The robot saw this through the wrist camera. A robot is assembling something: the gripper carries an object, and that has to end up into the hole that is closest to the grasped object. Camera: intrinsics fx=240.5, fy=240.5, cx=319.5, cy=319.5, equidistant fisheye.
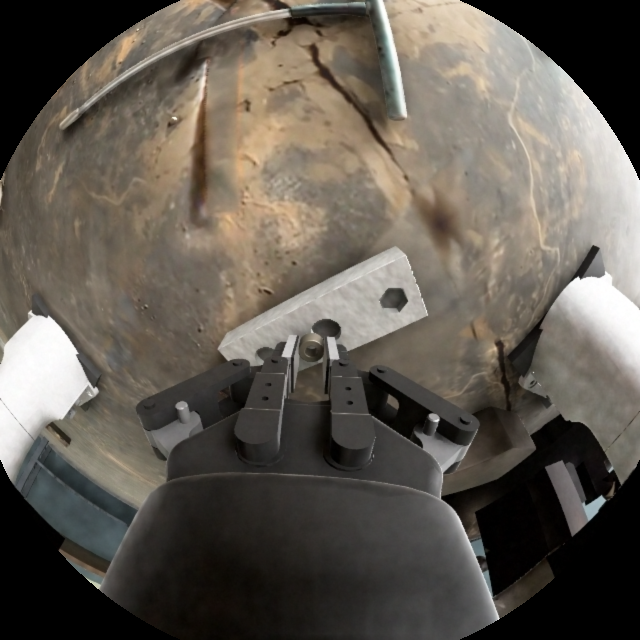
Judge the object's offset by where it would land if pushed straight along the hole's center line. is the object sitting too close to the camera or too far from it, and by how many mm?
too far from the camera, 7.1 mm

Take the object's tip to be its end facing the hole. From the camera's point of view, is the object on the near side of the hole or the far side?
The far side.

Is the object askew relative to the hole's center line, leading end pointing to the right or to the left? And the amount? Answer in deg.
1 degree left

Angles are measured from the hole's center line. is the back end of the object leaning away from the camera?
no

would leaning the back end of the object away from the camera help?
yes

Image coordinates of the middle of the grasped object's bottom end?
(311, 343)

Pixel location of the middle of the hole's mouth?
(326, 331)

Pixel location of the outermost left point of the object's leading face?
(299, 343)

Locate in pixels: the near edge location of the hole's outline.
(327, 318)

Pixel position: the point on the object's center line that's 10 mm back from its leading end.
(311, 351)

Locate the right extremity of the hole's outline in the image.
(341, 332)

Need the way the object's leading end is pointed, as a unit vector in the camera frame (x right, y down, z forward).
[0.00, -0.41, 0.91]

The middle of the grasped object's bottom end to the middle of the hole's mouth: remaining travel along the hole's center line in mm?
4.4 mm

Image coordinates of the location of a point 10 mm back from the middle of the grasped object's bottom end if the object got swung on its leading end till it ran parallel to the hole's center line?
(310, 352)

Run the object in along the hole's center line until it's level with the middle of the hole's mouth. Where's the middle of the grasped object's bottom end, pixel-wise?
(312, 339)

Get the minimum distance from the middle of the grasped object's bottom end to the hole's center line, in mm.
11.8
